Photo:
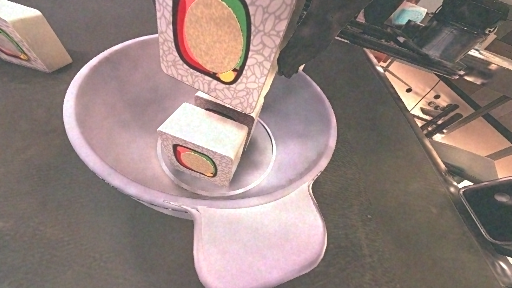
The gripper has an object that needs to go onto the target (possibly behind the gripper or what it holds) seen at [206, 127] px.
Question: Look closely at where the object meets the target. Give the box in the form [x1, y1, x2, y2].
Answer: [100, 0, 320, 220]
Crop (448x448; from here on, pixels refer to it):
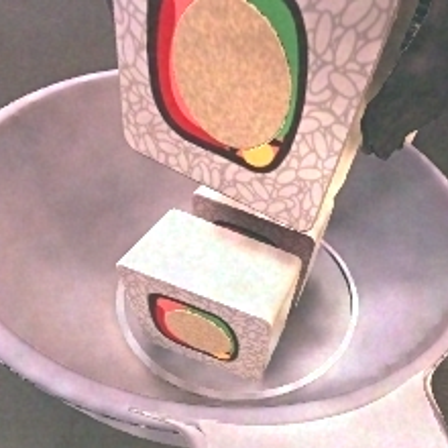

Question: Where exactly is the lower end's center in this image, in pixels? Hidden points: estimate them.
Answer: (250, 216)

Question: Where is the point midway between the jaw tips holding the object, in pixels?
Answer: (258, 101)

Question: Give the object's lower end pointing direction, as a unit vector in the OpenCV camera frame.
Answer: [-0.32, 0.66, 0.68]

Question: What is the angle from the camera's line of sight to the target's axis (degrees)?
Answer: 42°

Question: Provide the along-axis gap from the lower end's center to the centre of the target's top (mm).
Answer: 2.1 mm

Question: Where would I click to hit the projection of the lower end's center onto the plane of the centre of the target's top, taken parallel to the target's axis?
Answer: (249, 222)

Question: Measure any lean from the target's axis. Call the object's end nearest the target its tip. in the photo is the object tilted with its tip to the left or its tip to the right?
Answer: left

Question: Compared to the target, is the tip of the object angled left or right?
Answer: Left.

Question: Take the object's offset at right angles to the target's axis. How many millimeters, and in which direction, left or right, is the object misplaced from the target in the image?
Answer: 7.4 mm, right

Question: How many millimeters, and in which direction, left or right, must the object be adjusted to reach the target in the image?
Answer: 7.4 mm, left

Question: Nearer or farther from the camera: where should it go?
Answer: nearer

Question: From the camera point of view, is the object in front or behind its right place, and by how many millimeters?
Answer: Behind, 13.9 mm

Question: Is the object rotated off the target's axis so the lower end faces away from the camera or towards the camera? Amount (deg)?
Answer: Towards, 5°

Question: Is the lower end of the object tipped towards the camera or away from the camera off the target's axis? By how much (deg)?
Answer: Towards, 5°
